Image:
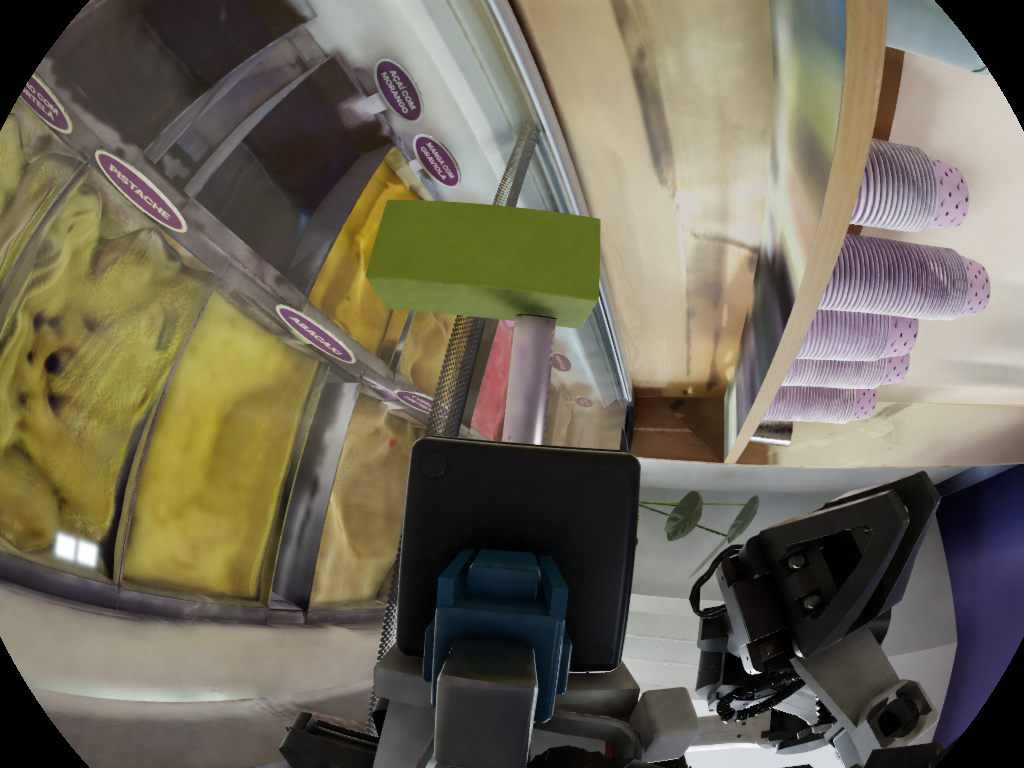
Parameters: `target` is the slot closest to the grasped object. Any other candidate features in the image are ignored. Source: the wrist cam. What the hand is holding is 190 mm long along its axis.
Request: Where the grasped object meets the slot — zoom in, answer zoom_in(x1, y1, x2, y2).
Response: zoom_in(450, 280, 650, 480)
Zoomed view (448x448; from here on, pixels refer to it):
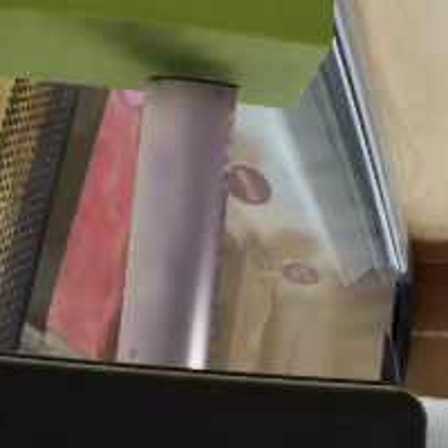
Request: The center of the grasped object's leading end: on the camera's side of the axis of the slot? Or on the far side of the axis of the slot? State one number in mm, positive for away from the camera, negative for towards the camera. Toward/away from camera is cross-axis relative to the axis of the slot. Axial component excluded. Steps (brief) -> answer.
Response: Leading end at [191, 83], slot at [195, 82]
Gap along the axis ≈ 2.3 mm
Pushed straight in, it lands at [193, 72]
Its miss has a component of 9.8 px towards the camera
Scale that way ≈ 1.98 px/mm
Offset = 9.8 / 1.98 = 4.9 mm
So: -4.9
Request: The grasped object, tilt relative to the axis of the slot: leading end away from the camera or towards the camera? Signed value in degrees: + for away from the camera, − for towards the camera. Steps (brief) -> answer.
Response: Leading end at [191, 83]
30 mm back along its center line: [175, 249]
If it were straight, that would be at [175, 247]
The difference has a component of 2.8 px away from the camera
At about 1.03 px/mm, that's 2.8 / 1.03 = 2.7 mm
Its rear end leans asin(2.7 / 30) = 5° that way, so its leading end points towards the camera
So: -5
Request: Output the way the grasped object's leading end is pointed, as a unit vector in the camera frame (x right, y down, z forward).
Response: [0.10, -0.99, 0.10]
